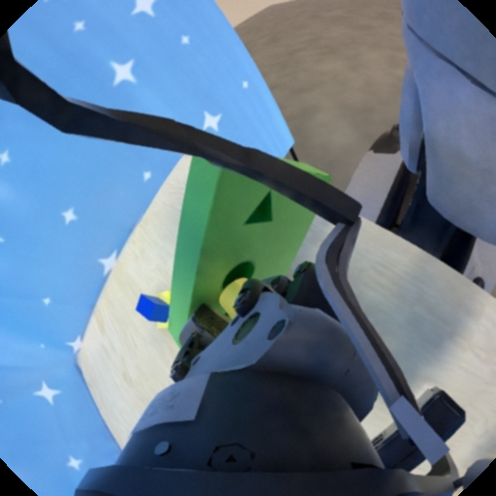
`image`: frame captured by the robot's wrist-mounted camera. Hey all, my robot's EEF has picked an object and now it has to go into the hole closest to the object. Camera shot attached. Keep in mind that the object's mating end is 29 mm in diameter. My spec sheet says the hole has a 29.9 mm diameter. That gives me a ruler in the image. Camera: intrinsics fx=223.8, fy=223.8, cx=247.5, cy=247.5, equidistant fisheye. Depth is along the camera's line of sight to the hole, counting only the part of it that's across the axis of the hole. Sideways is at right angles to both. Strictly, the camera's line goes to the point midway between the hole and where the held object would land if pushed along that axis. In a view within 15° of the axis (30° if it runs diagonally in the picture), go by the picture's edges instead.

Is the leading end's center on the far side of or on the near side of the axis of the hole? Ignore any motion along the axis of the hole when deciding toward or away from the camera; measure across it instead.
Far side
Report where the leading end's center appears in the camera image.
[234, 292]
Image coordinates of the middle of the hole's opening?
[238, 278]
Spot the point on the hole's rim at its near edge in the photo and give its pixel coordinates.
[231, 269]
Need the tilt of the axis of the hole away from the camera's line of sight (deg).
61
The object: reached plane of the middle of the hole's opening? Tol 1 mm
Yes
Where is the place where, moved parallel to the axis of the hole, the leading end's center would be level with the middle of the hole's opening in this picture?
[234, 291]
